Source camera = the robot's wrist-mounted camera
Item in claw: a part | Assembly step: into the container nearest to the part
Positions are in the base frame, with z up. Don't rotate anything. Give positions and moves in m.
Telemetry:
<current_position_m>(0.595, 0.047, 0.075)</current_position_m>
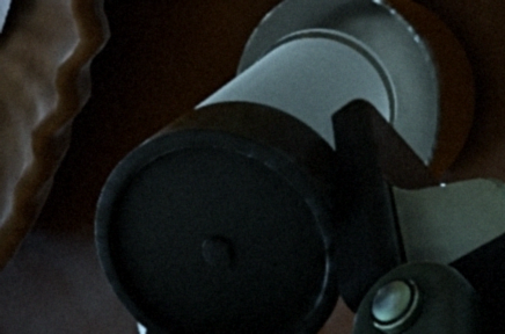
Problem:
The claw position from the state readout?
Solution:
(0.595, 0.047, 0.075)

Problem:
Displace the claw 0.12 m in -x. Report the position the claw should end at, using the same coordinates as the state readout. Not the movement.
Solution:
(0.475, 0.047, 0.075)

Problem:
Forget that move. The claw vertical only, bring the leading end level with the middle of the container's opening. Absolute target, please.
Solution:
(0.595, 0.047, 0.066)
